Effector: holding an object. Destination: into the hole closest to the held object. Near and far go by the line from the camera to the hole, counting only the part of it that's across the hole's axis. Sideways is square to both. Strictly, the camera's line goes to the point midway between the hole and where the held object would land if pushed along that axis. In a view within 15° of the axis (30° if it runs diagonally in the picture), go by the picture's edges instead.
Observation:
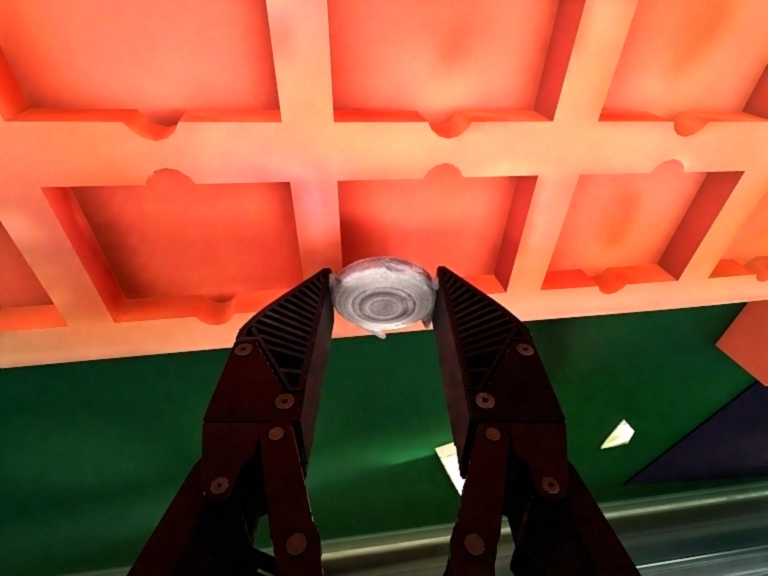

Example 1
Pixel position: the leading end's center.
[383, 287]
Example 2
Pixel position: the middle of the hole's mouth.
[433, 243]
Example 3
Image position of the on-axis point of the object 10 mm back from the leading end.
[383, 307]
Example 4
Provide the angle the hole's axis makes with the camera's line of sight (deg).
35°
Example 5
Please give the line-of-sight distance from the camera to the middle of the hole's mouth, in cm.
18.0 cm
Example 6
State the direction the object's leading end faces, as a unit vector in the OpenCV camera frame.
[0.00, -0.79, 0.61]
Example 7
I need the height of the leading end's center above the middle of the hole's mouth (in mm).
14 mm
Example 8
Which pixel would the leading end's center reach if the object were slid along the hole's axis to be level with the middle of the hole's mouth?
[378, 268]
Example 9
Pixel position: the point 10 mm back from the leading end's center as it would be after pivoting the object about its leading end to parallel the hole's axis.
[388, 302]
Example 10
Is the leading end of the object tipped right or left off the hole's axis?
right
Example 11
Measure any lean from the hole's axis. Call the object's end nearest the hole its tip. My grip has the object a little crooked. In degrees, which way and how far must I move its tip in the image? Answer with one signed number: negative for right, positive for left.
14°
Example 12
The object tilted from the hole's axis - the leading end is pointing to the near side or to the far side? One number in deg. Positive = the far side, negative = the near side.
-11
